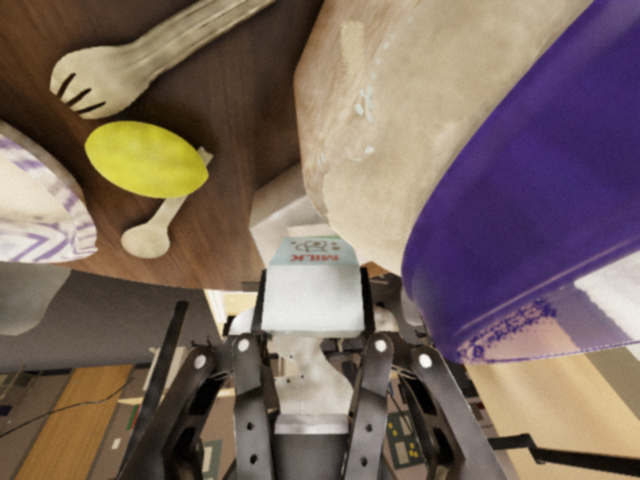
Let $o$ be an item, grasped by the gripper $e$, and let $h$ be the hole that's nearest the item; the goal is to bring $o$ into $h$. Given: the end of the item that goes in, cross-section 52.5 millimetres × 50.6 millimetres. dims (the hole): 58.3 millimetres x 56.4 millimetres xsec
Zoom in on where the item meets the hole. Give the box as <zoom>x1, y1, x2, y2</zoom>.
<zoom>230, 190, 430, 390</zoom>
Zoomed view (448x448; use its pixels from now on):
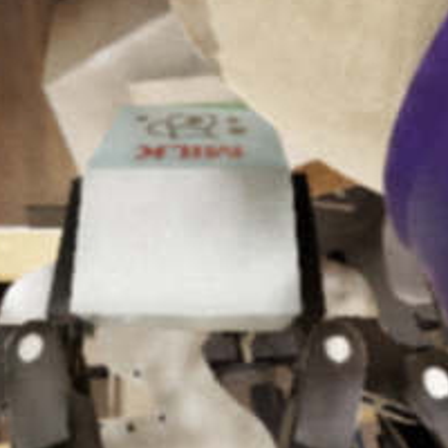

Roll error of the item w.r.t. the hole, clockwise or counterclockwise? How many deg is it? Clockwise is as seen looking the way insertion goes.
clockwise, 1°

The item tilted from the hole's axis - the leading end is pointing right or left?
right

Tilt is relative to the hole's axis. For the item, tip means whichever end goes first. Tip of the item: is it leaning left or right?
Right.

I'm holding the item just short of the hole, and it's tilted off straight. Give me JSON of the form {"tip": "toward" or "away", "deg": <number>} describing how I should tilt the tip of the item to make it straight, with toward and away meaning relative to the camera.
{"tip": "toward", "deg": 31}

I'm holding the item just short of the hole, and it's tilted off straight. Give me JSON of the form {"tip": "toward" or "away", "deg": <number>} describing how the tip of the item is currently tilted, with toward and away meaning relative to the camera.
{"tip": "away", "deg": 31}

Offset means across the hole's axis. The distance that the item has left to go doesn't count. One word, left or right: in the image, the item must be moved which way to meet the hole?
right

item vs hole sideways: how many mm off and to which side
4 mm, left
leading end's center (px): (195, 166)
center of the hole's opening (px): (201, 127)
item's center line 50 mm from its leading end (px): (188, 246)
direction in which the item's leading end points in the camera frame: [0.03, -0.33, 0.94]
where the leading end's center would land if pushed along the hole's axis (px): (191, 131)
